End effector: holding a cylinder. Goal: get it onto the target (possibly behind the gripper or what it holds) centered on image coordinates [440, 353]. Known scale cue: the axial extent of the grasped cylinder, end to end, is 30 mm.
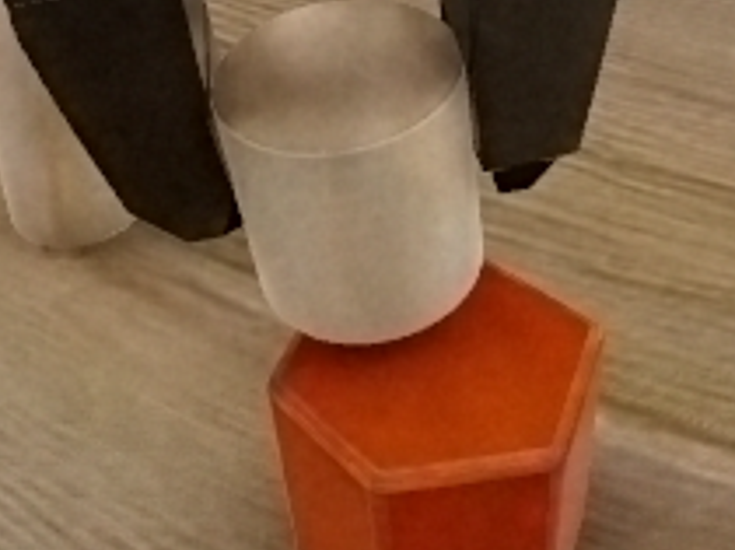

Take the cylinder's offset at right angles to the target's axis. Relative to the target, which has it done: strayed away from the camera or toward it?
away
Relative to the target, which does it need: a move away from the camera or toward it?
toward
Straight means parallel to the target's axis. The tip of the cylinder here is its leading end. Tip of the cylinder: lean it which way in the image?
Left
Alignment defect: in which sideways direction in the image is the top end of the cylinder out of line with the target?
Left
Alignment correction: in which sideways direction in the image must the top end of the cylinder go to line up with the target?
Right
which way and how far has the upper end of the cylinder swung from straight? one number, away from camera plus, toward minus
-5°
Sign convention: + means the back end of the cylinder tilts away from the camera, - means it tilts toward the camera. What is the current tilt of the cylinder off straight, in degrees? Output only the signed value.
-5
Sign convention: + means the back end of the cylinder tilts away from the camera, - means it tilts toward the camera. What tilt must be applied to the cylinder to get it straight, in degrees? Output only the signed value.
+5
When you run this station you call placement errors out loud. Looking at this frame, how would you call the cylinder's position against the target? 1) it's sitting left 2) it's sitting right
1
